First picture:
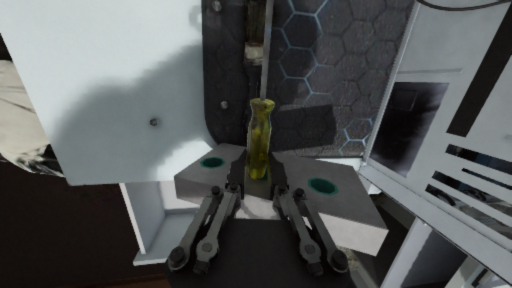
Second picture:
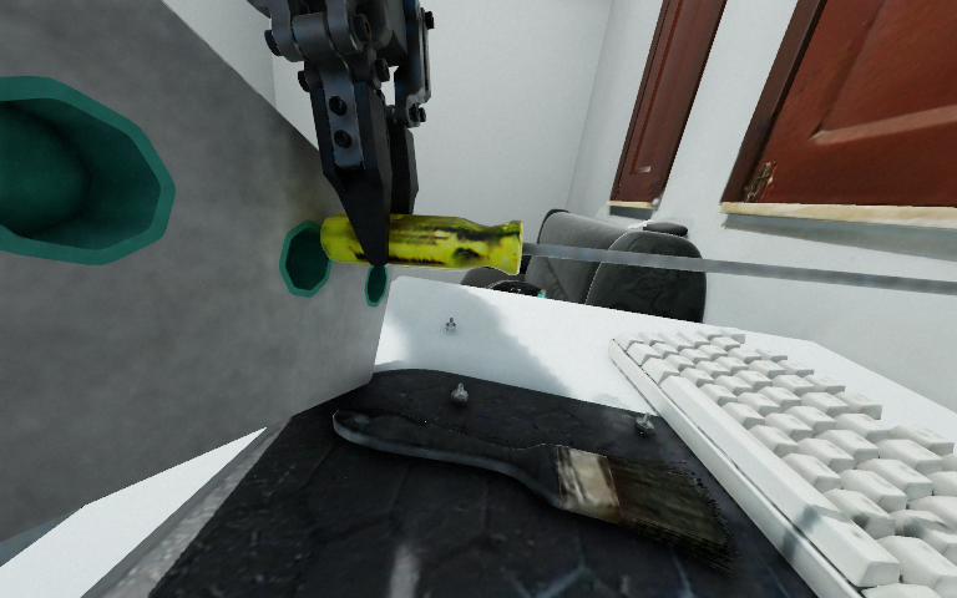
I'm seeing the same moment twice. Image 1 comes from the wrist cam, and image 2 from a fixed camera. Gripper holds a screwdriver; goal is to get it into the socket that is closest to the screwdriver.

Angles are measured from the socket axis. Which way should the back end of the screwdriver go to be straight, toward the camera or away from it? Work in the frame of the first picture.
Away from the camera, by 4°.
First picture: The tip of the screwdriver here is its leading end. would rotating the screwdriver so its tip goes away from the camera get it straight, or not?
no
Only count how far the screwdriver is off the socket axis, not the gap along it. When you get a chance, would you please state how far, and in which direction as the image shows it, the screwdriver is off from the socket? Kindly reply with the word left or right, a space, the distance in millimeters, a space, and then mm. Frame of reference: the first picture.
left 9 mm
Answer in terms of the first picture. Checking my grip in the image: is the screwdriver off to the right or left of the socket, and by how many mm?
Left, 9 mm
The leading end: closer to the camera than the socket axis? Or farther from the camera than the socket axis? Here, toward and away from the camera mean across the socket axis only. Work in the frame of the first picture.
closer
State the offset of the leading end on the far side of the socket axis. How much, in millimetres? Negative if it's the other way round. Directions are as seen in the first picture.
-11
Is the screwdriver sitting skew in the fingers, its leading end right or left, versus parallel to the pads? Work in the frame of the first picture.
left
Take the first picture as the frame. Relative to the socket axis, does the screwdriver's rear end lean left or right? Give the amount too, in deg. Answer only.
1° right
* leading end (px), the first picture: x=255, y=175
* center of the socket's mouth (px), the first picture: x=263, y=173
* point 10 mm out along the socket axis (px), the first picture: x=263, y=165
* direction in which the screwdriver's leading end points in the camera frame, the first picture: [-0.07, 0.90, 0.43]
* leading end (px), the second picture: x=330, y=237
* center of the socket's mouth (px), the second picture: x=309, y=259
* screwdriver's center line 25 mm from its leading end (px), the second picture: x=383, y=241
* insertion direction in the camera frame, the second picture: [-0.98, -0.17, 0.09]
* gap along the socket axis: 3 mm
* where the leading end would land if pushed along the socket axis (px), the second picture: x=324, y=236
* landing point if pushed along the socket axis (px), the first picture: x=255, y=177
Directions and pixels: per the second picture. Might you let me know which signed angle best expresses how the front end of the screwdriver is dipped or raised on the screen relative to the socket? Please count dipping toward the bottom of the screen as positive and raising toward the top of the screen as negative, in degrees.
+4°
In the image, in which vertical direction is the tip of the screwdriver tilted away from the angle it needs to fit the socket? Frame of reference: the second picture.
Down
